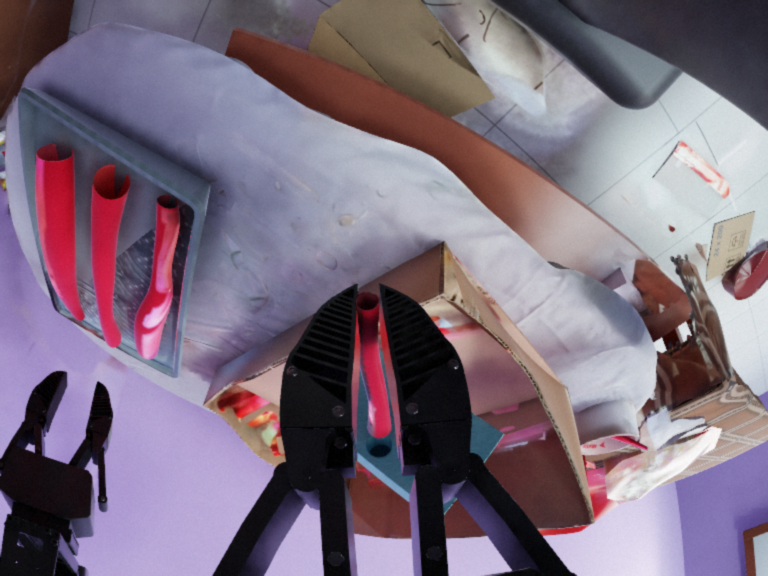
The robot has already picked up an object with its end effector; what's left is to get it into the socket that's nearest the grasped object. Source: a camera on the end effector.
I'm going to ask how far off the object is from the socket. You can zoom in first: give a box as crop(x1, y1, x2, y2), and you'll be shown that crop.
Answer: crop(340, 390, 440, 490)
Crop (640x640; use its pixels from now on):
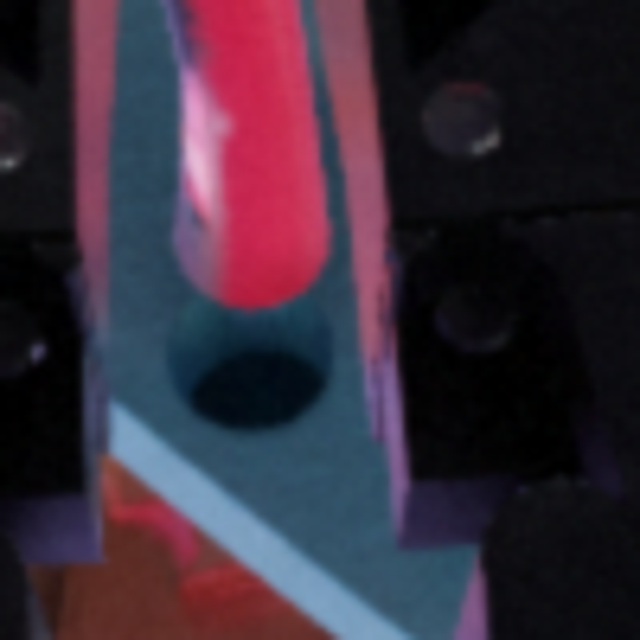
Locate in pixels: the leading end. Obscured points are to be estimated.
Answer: [252, 238]
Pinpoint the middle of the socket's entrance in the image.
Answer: [250, 352]
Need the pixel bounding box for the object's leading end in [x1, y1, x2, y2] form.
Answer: [175, 168, 328, 309]
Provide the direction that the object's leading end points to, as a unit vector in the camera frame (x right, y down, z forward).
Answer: [0.03, 0.67, 0.74]
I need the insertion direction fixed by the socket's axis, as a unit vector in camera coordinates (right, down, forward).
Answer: [0.04, 0.67, 0.74]
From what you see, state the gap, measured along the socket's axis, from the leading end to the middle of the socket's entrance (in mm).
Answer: 11 mm
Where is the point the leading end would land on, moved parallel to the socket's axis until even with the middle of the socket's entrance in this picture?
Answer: [256, 272]
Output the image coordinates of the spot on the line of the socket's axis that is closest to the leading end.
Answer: [245, 321]
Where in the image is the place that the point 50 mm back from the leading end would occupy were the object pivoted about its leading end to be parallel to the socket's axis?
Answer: [224, 38]
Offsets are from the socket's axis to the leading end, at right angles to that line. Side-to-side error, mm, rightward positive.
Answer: 2 mm
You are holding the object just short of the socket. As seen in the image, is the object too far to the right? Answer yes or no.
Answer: Yes
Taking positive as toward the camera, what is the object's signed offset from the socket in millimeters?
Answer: -9 mm
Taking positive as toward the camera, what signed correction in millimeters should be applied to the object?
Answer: +9 mm
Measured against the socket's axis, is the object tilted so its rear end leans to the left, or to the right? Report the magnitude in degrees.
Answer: right, 0.4 deg
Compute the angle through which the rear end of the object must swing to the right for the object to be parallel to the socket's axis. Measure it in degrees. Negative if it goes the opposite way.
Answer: -0.4
